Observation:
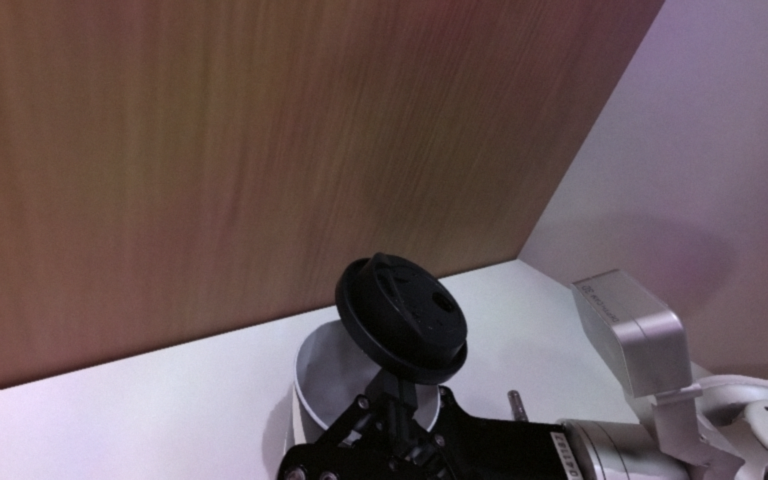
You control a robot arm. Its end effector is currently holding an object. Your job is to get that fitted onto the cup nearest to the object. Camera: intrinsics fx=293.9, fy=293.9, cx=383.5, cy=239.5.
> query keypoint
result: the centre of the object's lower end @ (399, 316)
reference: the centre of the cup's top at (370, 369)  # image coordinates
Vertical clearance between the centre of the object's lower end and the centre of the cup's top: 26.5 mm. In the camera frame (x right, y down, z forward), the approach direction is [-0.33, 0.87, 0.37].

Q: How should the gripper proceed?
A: Tilt the object's rear end 12° to the left, pivoting on its leading end. Move the object 2.9 mm to the left and 23.3 mm nearer to the camera. Then slide it straight on.

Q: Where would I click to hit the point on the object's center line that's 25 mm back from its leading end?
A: (422, 288)

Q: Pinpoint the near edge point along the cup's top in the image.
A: (338, 437)

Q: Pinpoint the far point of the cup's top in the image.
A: (389, 327)

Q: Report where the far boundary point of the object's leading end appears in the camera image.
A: (413, 285)

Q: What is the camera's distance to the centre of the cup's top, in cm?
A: 18.9 cm

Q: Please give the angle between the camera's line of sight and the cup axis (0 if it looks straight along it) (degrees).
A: 46°

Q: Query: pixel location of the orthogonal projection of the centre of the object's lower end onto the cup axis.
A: (385, 336)

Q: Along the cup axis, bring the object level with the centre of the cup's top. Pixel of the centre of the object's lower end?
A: (385, 347)
